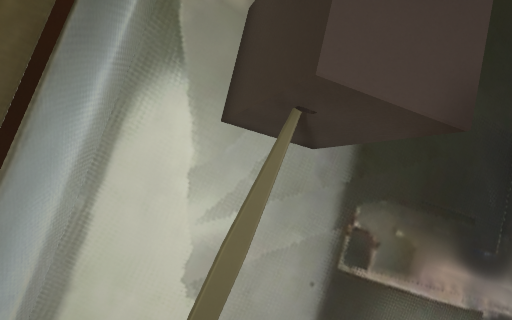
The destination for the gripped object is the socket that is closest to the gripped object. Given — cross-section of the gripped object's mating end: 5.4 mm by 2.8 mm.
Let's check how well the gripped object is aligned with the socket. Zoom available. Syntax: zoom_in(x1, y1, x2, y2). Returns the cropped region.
zoom_in(220, 70, 360, 210)
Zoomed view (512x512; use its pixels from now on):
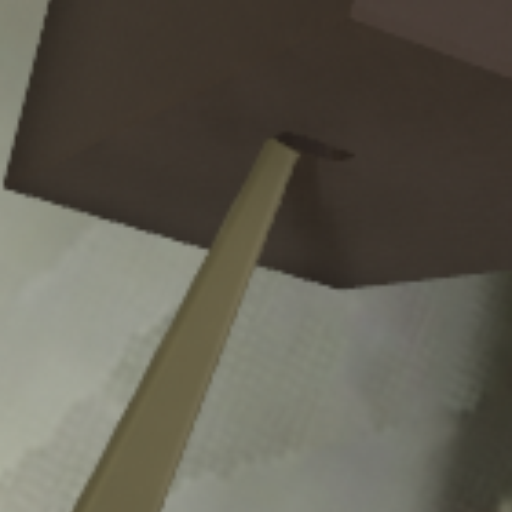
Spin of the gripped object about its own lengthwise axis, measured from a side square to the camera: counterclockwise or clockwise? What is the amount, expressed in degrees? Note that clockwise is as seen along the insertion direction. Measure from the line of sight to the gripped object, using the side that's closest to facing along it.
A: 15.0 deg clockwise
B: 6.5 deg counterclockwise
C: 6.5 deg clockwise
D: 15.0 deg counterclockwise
A
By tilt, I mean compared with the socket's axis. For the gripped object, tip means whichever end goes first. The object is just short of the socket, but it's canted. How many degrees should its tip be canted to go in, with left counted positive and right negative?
+11.2°
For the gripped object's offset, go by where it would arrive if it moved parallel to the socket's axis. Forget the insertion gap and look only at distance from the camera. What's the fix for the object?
Move it away from the camera.
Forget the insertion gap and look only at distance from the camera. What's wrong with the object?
Too close to the camera.
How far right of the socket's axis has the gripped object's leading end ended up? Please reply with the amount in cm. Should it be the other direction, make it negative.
-0.22
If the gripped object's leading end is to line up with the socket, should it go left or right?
right
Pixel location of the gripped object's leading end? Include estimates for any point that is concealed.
(282, 146)
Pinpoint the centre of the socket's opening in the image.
(312, 147)
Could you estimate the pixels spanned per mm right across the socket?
13.0
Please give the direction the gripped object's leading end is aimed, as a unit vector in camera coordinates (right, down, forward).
[0.41, -0.90, 0.11]
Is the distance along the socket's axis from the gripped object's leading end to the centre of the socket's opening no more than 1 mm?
yes
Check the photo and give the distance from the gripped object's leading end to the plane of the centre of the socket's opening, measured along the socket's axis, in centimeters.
0.09 cm
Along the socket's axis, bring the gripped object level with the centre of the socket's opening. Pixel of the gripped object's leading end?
(285, 135)
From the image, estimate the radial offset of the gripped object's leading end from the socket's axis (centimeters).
0.28 cm
